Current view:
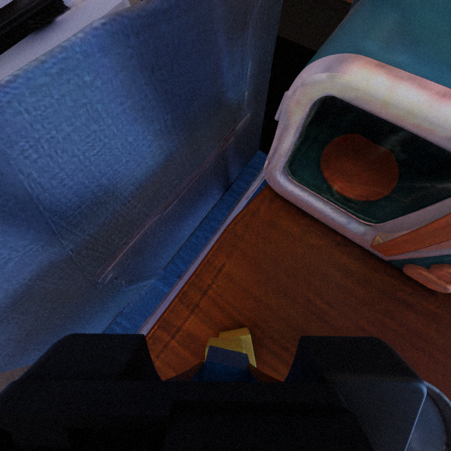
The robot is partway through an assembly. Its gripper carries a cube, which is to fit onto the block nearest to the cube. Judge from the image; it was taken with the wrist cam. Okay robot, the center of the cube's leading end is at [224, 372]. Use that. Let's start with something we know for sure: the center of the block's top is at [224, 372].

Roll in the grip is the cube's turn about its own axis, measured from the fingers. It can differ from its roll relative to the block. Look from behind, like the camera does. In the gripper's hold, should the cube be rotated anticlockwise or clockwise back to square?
It should be rotated anticlockwise by 11 degrees.
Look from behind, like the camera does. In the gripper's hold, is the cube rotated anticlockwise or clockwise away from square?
It's rotated clockwise by 11 degrees.
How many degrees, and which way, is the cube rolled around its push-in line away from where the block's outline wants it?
11° clockwise.
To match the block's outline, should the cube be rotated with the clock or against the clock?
against
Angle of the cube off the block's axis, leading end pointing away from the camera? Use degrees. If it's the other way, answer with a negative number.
-1
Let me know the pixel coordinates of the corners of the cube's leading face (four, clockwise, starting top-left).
[209, 344], [247, 353], [240, 401], [199, 391]
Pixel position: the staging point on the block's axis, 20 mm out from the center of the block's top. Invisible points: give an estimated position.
[224, 387]
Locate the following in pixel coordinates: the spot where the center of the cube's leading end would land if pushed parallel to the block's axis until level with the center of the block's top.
[224, 371]
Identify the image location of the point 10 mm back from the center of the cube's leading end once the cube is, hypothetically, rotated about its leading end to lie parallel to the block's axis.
[224, 378]
